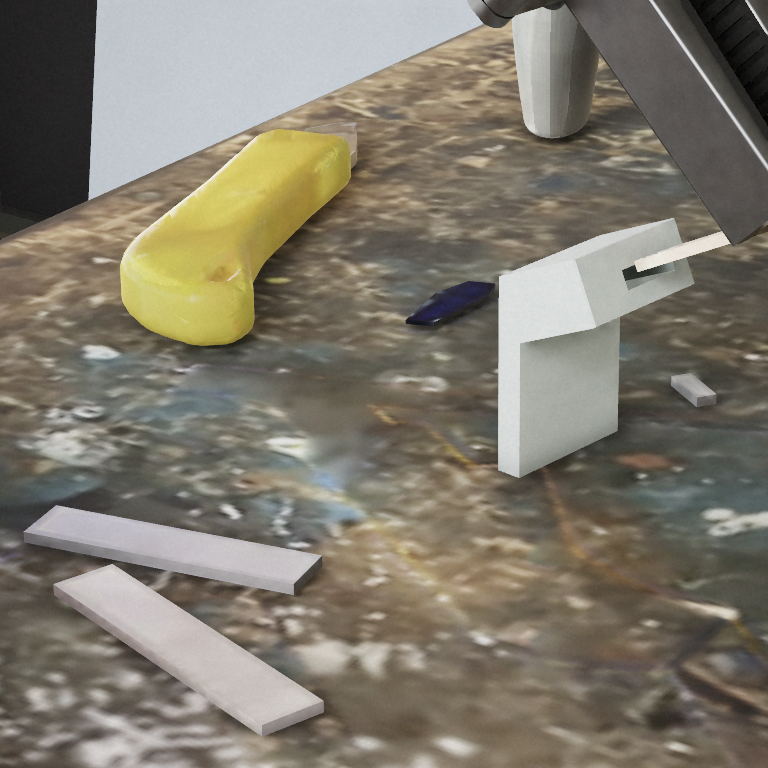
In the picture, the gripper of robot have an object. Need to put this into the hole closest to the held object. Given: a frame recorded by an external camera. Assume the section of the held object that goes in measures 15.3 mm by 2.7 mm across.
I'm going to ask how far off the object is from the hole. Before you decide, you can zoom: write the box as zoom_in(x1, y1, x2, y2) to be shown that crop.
zoom_in(580, 170, 760, 350)
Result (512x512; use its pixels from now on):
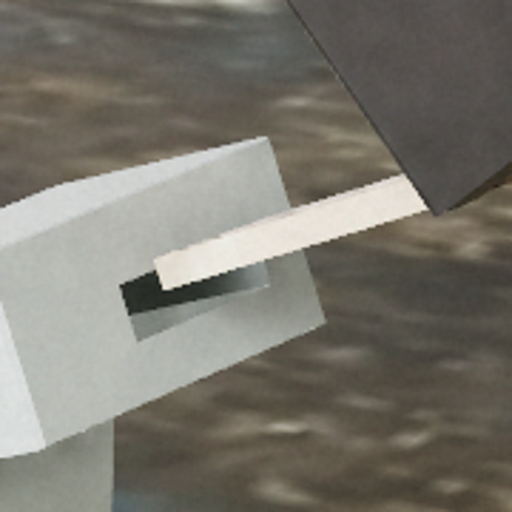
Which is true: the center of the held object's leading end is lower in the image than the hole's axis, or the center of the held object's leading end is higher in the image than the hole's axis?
Higher
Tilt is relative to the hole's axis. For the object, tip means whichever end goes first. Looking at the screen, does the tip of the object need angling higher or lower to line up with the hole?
Higher
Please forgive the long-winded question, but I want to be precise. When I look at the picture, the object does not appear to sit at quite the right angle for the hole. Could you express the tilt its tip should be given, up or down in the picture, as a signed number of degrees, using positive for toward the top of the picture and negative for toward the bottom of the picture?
+4°
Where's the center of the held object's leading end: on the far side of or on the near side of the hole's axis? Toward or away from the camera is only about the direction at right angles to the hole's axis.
Far side
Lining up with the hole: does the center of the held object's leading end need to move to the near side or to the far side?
Near side
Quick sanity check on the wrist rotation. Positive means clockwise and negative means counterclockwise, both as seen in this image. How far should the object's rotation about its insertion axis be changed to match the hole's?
-2°
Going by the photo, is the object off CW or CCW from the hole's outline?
It's off 2° CW.
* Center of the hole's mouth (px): (195, 284)
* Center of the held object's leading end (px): (217, 253)
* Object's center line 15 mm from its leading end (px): (349, 212)
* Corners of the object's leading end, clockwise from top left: (153, 259), (269, 216), (280, 247), (164, 290)
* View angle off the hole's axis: 47°
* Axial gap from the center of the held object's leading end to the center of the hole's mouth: 1.7 mm
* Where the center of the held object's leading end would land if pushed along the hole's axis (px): (202, 256)
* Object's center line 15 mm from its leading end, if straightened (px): (351, 223)
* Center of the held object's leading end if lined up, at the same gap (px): (210, 281)
